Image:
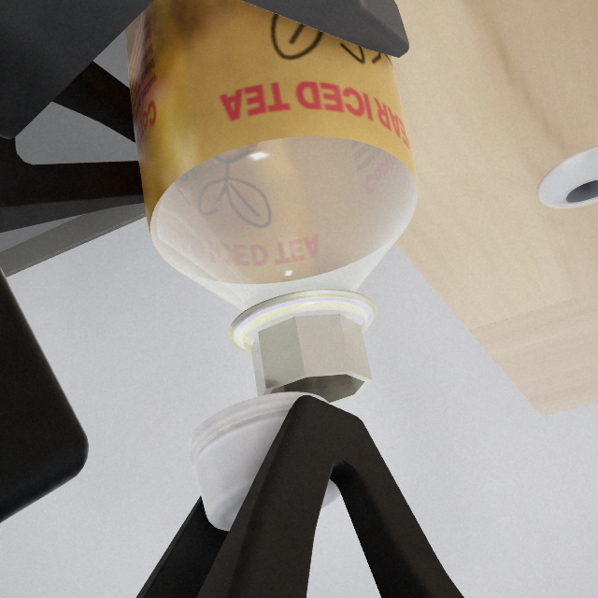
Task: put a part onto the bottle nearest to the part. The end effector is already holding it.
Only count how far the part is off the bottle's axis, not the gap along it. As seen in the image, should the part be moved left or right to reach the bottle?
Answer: Right
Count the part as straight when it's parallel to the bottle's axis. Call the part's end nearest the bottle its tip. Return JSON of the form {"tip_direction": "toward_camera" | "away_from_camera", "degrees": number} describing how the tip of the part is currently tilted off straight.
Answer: {"tip_direction": "away_from_camera", "degrees": 8.7}
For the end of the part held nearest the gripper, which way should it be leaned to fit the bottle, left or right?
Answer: left
